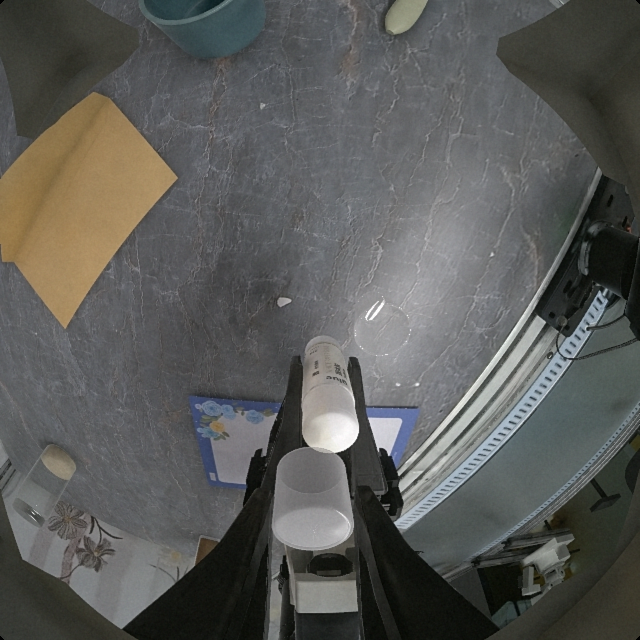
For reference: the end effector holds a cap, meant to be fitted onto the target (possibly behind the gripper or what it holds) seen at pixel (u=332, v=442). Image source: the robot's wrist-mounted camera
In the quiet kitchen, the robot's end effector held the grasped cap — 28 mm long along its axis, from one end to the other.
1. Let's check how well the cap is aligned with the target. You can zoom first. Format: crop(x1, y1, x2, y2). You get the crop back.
crop(200, 400, 400, 600)
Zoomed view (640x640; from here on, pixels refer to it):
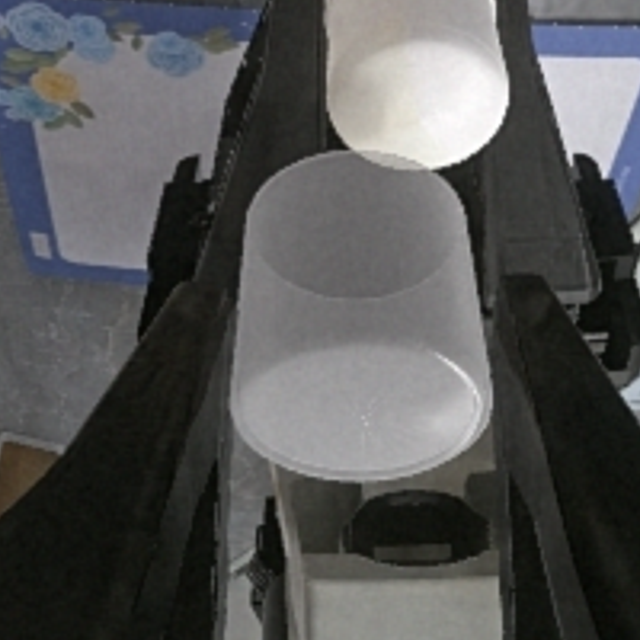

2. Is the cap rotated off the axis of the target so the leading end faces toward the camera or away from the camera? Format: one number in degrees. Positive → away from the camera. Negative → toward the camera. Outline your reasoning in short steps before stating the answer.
Leading end at (356, 231)
20 mm back along its center line: (359, 361)
If it were straight, that would be at (357, 379)
The difference has a component of 15.3 px toward the camera
At about 4.36 px/mm, that's 15.3 / 4.36 = 3.5 mm
Its back end leans asin(3.5 / 20) = 10° that way, so its leading end points away from the camera
So: 10

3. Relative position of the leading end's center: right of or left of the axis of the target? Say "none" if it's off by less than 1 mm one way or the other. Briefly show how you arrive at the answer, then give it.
Leading end at (356, 231), target at (423, 135)
Gap along the axis ≈ 13.8 mm
Pushed straight on, it lands at (355, 145)
Its miss has a component of 69.0 px left
Scale that way ≈ 7.98 px/mm
Offset = 69.0 / 7.98 = 8.6 mm
So: left

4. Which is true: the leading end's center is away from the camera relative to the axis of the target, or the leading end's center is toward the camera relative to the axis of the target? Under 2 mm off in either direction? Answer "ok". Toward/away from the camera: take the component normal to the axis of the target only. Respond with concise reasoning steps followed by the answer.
Leading end at (356, 231), target at (423, 135)
Gap along the axis ≈ 13.8 mm
Pushed straight on, it lands at (355, 145)
Its miss has a component of 6.5 px away from the camera
Scale that way ≈ 5.12 px/mm
Offset = 6.5 / 5.12 = 1.3 mm
So: ok
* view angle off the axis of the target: 49°
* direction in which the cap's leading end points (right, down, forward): [-0.04, -0.27, 0.96]
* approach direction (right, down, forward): [-0.03, -0.44, 0.90]
